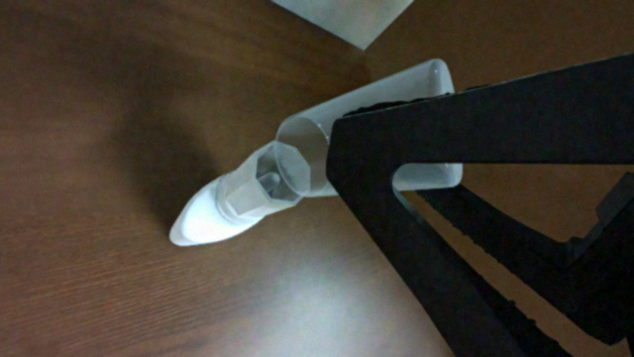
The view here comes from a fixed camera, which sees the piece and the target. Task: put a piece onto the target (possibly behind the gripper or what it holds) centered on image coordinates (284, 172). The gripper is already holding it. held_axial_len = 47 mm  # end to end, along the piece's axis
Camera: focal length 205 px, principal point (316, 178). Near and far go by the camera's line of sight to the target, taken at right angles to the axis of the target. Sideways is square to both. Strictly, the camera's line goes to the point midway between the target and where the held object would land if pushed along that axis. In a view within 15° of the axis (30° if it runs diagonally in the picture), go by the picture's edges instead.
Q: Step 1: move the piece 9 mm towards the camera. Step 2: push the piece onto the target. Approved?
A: No. Swing the piece's back end 14° up in the image and 4° towards the camera, pivoting on its leading end. Then make that move, and guide it straight on.
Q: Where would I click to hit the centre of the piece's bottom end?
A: (308, 155)
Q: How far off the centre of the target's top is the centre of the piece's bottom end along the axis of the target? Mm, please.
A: 6 mm
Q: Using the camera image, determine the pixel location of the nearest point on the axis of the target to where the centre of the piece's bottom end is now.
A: (293, 167)
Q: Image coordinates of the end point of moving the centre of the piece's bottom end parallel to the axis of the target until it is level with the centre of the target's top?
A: (298, 161)
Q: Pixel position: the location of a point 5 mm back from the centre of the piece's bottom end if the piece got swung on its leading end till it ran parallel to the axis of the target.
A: (315, 150)
